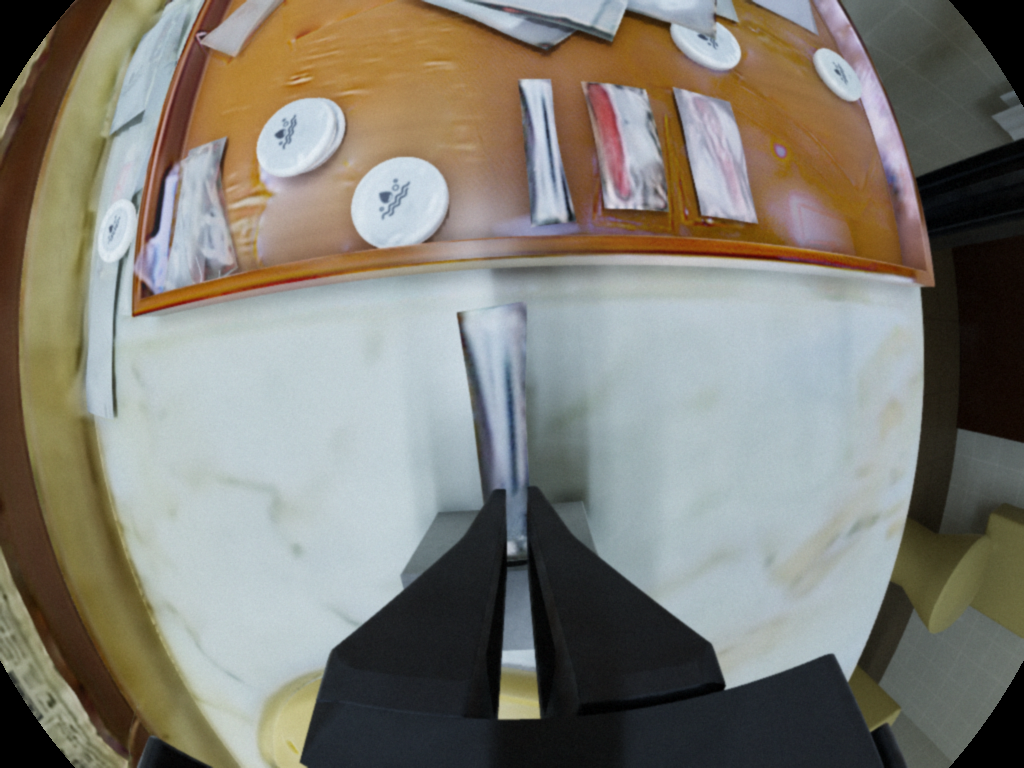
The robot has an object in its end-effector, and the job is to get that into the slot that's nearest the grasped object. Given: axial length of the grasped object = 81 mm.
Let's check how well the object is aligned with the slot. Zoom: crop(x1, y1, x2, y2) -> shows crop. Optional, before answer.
crop(400, 370, 620, 590)
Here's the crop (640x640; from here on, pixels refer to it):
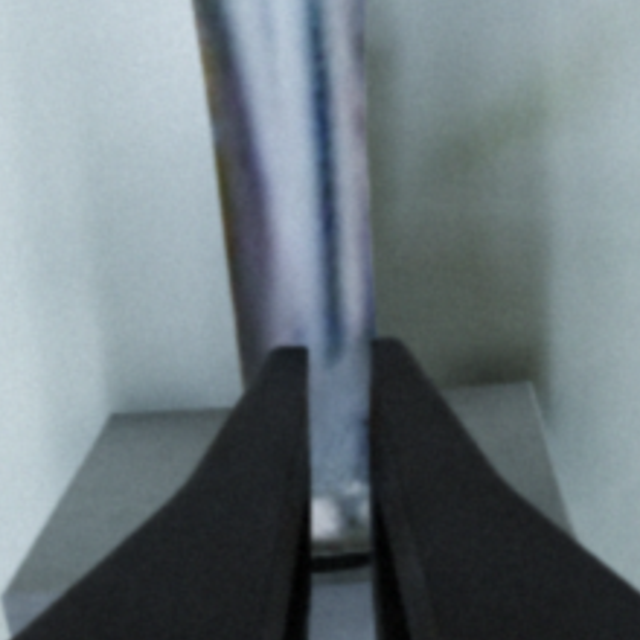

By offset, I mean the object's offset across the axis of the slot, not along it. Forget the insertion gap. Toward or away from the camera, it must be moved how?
Away from the camera

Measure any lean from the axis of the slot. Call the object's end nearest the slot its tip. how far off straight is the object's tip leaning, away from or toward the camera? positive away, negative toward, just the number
+15°

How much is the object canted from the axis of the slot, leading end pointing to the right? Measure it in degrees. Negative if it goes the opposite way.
-2

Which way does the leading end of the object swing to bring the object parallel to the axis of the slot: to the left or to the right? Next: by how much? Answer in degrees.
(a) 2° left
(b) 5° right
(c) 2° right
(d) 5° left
c
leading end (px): (328, 558)
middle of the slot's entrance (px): (331, 559)
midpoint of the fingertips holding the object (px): (339, 383)
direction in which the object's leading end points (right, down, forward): [0.06, 0.94, 0.33]
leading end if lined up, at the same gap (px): (329, 538)
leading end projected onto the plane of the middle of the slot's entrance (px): (331, 580)
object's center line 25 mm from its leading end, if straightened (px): (302, 352)
